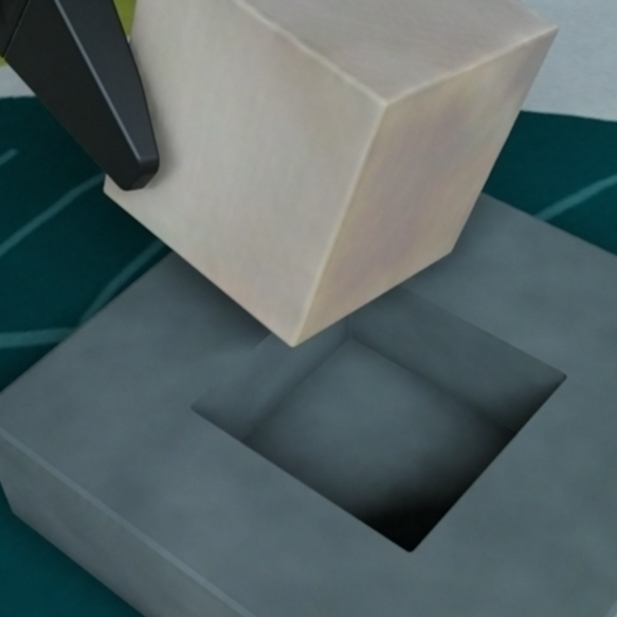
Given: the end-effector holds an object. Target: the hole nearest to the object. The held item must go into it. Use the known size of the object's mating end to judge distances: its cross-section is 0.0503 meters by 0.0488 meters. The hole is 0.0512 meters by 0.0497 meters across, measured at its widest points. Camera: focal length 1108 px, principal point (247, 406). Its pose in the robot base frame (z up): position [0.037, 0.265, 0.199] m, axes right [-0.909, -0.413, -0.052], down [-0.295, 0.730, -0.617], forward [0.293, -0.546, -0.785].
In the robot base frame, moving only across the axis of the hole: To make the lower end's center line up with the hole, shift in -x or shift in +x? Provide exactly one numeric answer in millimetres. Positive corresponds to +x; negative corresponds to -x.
-28

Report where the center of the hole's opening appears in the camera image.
(378, 391)

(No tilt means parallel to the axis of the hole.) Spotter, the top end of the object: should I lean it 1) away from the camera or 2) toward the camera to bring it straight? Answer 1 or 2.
2

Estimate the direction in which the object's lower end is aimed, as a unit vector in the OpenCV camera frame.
[-0.23, 0.65, 0.72]

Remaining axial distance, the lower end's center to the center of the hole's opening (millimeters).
15 mm

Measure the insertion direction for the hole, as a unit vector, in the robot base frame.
[0.00, 0.00, -1.00]

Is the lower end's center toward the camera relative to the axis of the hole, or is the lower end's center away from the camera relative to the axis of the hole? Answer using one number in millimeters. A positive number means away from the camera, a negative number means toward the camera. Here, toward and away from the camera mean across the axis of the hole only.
29

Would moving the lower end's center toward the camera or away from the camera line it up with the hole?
Toward

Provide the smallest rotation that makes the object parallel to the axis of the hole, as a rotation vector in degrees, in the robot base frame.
[-10, 13, 0]

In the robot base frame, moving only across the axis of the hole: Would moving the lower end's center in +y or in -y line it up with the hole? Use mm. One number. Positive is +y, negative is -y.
20

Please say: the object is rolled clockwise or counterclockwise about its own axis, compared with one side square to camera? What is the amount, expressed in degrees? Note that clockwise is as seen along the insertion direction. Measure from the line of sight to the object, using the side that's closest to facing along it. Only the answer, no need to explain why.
Clockwise, 31°

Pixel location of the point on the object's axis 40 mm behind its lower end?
(341, 39)

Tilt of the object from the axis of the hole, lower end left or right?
Left

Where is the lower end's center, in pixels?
(281, 223)

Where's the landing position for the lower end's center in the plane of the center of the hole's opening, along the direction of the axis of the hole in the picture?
(283, 280)

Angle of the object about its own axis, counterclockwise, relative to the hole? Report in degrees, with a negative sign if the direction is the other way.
-3
